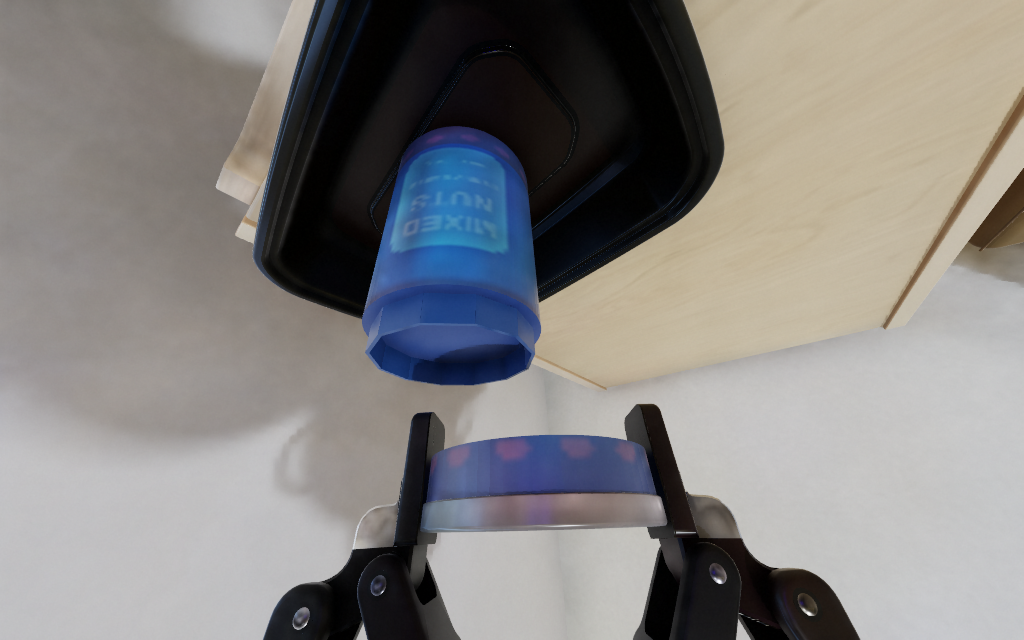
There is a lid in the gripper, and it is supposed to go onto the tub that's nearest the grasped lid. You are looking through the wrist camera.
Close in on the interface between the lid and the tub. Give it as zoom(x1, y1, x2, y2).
zoom(220, 70, 790, 640)
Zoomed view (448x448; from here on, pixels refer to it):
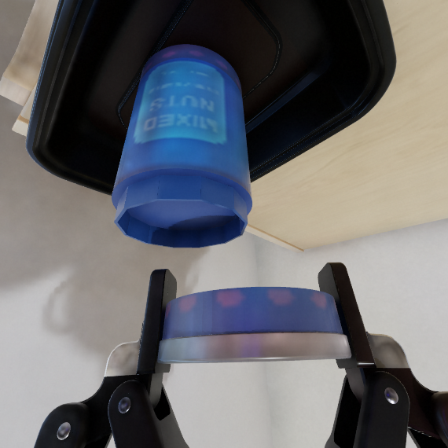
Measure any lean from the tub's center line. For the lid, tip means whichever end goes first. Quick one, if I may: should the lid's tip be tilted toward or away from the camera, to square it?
Toward
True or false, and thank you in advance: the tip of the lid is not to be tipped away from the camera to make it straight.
True
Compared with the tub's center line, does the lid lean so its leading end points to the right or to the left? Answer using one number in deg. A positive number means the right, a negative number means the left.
+1
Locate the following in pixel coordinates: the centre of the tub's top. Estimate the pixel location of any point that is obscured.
[184, 229]
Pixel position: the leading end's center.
[248, 306]
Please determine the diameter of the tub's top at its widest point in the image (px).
131 px
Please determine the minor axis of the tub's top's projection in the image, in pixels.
48 px
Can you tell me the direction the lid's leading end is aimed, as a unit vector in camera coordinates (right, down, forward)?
[-0.02, -0.82, 0.57]
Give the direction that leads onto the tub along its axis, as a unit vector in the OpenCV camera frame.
[-0.04, -0.87, 0.49]
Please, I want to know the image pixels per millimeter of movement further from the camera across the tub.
0.7
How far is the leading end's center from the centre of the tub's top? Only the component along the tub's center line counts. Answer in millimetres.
37 mm
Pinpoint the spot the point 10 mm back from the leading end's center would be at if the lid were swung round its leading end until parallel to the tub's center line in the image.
[250, 332]
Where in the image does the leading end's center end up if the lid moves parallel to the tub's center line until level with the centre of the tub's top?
[243, 229]
